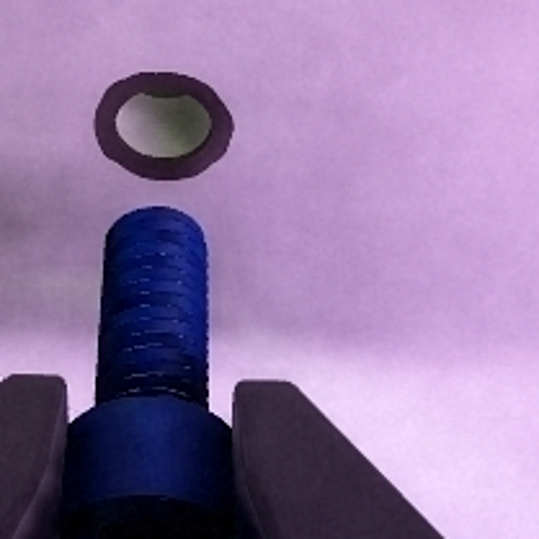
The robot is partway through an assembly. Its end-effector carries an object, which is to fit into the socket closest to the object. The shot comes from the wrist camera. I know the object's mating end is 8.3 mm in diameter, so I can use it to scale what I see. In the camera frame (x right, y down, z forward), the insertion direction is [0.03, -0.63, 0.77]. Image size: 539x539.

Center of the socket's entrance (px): (163, 127)
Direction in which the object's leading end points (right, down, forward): [0.02, -0.66, 0.75]
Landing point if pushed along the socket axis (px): (162, 105)
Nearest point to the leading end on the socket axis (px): (157, 266)
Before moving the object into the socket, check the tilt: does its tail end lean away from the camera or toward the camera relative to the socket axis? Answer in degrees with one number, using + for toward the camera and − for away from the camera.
-2
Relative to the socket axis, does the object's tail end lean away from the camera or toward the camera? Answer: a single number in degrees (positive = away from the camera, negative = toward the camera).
2
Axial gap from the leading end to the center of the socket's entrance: 18 mm
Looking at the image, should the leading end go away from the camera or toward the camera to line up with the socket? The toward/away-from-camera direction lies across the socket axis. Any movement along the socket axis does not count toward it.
Away
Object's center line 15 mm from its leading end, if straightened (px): (150, 388)
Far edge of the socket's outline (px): (161, 164)
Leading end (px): (156, 243)
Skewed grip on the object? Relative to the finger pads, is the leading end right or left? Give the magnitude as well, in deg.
0 deg
